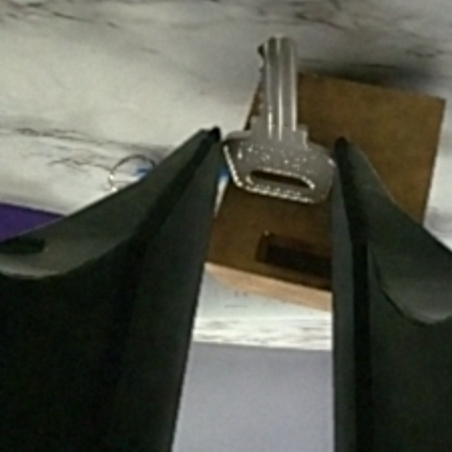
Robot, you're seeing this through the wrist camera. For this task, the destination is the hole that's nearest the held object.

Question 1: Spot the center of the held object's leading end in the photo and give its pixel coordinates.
(280,193)
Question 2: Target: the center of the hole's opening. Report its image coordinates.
(319,260)
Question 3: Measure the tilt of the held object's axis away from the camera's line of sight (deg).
33.4
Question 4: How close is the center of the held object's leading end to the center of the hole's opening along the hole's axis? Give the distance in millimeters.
Can't tell exactly from nearly end-on: about 3 to 20 mm. A side view would settle it.
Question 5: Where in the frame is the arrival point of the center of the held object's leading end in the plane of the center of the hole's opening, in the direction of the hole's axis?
(283,202)
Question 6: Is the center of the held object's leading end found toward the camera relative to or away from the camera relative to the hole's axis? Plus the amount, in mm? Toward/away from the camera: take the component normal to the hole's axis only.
17 mm away
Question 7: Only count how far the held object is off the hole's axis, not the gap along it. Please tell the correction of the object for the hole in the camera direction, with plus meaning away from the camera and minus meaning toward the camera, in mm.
-17 mm
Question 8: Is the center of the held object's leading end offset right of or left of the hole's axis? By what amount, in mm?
4 mm left
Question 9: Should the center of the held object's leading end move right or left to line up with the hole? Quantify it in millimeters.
4 mm right
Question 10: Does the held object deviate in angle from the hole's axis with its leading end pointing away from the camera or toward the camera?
toward
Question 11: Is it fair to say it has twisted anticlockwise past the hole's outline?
Yes
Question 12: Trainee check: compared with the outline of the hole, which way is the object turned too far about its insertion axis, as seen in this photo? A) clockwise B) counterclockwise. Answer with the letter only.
B
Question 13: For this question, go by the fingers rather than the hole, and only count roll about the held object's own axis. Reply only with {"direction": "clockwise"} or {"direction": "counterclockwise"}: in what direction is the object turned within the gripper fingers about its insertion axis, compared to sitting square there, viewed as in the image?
{"direction": "clockwise"}
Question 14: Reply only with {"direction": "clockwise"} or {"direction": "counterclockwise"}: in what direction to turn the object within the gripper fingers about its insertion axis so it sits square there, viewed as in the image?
{"direction": "counterclockwise"}
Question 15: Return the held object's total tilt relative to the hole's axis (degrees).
14.9
